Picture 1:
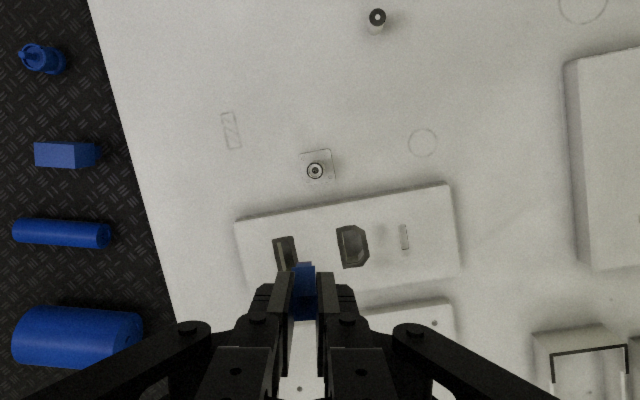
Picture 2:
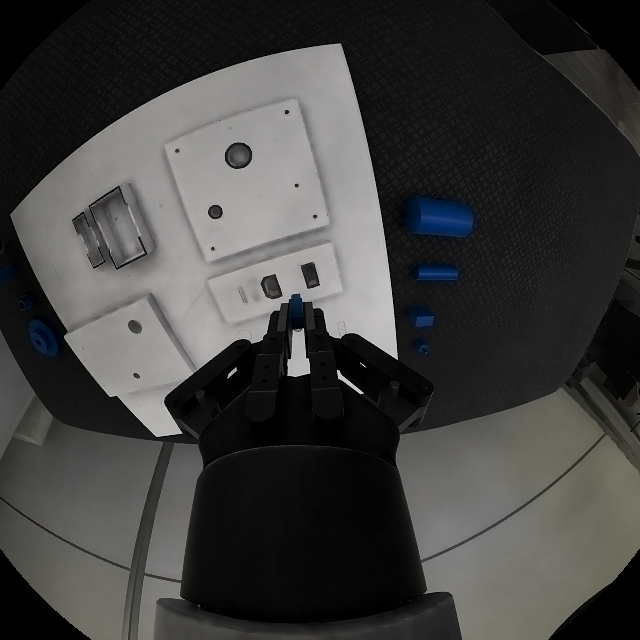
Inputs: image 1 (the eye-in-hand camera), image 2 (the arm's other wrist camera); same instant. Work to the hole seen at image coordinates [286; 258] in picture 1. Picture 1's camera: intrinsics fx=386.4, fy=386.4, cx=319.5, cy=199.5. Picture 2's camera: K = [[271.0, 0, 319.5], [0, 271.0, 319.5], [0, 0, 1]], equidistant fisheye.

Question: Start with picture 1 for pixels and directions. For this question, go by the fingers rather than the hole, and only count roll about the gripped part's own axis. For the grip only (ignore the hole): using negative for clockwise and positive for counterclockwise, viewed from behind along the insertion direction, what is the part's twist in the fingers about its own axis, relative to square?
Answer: 5.8°
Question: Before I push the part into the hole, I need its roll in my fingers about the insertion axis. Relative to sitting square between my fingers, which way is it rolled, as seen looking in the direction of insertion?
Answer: Counterclockwise
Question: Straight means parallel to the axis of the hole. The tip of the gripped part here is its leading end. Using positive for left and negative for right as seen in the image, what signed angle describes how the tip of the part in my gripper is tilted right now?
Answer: 4.1°
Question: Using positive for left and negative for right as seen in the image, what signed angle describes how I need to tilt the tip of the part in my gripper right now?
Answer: -4.1°
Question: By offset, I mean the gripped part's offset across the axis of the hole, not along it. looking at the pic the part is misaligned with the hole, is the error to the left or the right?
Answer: to the right
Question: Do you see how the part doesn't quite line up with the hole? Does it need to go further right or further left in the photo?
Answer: It needs to go further left.
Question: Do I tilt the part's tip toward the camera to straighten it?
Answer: Yes.
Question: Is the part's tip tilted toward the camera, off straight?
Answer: No.
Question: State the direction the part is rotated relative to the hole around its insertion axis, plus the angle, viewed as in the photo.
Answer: clockwise, 6.3°
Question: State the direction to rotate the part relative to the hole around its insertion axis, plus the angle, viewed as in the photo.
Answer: counterclockwise, 6.3°
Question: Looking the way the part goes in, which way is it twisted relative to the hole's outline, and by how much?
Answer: Clockwise, 6.3°
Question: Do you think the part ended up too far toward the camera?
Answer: Yes
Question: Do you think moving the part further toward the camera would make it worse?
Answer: Yes
